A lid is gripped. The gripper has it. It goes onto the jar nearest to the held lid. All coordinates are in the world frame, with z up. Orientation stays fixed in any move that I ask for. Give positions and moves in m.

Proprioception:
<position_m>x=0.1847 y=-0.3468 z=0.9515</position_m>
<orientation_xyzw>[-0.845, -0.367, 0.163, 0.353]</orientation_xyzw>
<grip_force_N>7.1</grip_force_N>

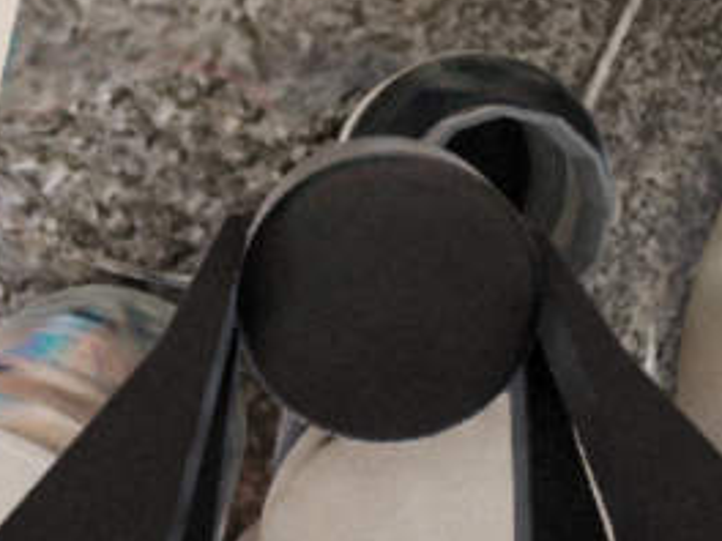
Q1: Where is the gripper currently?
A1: x=0.1847 y=-0.3468 z=0.9515
